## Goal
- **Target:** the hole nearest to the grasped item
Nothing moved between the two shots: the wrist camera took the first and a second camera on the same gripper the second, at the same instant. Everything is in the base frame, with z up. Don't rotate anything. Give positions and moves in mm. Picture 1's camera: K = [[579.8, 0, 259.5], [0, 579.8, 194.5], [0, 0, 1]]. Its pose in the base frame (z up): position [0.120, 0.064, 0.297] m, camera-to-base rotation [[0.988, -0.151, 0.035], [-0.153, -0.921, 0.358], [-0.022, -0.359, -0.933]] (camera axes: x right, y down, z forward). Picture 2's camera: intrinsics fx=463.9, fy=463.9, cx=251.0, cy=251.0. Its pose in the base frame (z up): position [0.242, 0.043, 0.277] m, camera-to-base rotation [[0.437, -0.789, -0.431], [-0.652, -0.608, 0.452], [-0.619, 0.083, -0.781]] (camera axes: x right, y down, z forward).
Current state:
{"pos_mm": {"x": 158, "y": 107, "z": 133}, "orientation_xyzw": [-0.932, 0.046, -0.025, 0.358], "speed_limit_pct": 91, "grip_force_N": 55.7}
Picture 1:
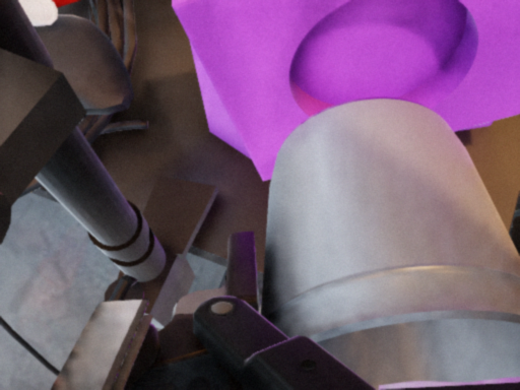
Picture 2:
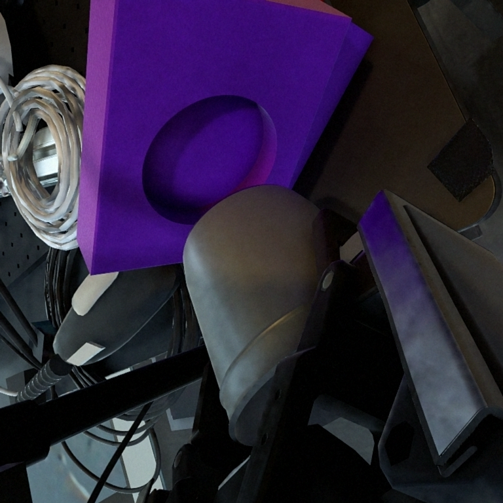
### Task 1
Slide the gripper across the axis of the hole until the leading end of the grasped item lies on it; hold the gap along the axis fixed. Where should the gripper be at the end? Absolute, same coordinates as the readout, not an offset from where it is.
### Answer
{"x": 171, "y": 108, "z": 139}
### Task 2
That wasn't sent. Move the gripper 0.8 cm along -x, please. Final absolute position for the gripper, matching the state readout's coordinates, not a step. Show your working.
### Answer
Now at {"x": 158, "y": 107, "z": 133}
Move by {"x": -8, "y": 0, "z": 0}
x: 158 - 8 = 150
y: 107 + 0 = 107
z: 133 + 0 = 133
=> {"x": 150, "y": 107, "z": 133}
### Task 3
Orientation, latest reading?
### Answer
[-0.932, 0.046, -0.025, 0.358]
